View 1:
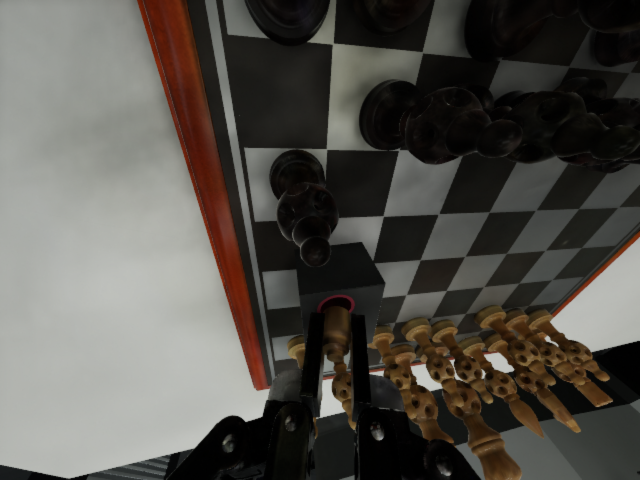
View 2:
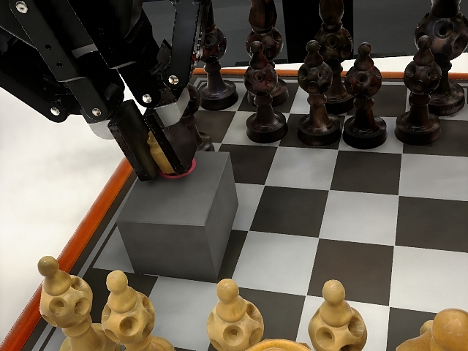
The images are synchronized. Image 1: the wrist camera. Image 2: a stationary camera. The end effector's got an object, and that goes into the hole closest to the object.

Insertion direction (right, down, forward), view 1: [-0.16, -0.56, 0.82]
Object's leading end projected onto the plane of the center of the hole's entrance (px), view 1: [335, 310]

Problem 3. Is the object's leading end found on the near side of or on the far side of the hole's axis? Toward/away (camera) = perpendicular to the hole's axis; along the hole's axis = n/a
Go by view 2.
Near side

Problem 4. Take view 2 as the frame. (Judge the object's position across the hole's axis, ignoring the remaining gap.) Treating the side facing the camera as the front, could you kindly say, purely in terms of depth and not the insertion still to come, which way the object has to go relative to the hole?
Toward the back
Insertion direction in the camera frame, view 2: [0.13, 0.77, 0.63]

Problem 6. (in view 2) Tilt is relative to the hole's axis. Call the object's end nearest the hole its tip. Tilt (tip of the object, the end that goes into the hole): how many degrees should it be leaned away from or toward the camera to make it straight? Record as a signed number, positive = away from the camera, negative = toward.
5.6°

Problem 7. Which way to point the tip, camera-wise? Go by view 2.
Away from the camera.
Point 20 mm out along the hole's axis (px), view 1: [345, 343]
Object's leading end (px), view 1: [336, 313]

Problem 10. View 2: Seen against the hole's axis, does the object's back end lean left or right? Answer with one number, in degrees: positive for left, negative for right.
13.3

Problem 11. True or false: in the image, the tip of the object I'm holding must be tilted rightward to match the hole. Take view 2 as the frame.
False
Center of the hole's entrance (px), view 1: [336, 308]
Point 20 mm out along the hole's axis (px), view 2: [169, 135]
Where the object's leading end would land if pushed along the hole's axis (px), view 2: [175, 168]
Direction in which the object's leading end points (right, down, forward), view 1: [0.09, -0.57, 0.81]
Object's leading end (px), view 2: [174, 165]
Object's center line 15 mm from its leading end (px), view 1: [335, 340]
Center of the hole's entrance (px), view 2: [176, 165]

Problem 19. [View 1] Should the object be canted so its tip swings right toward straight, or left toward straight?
Left

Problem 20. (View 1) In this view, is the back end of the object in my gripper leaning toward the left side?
Yes
